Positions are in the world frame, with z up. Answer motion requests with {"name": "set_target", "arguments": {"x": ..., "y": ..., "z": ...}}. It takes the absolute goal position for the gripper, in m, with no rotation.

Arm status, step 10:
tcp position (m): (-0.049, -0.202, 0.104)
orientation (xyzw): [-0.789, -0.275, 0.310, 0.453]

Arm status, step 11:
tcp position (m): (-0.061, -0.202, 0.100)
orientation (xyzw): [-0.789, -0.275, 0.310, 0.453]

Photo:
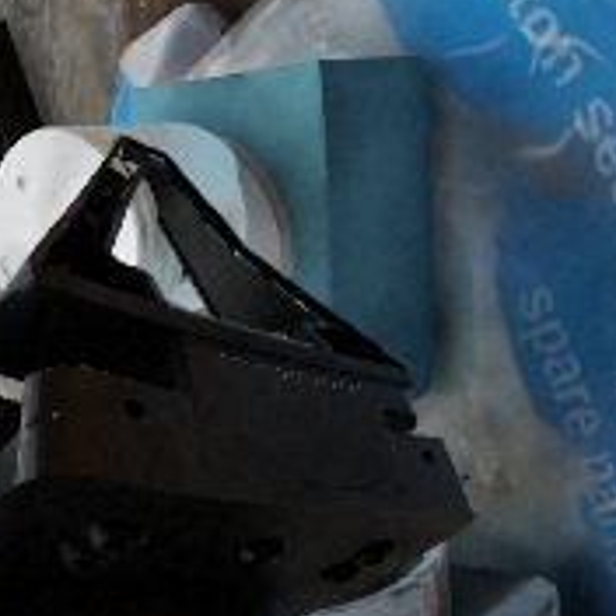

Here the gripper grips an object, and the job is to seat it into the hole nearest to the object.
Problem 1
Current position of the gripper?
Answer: (-0.061, -0.202, 0.100)
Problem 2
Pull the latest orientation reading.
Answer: [-0.789, -0.275, 0.310, 0.453]
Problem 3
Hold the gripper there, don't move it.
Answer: {"name": "set_target", "arguments": {"x": -0.061, "y": -0.202, "z": 0.100}}
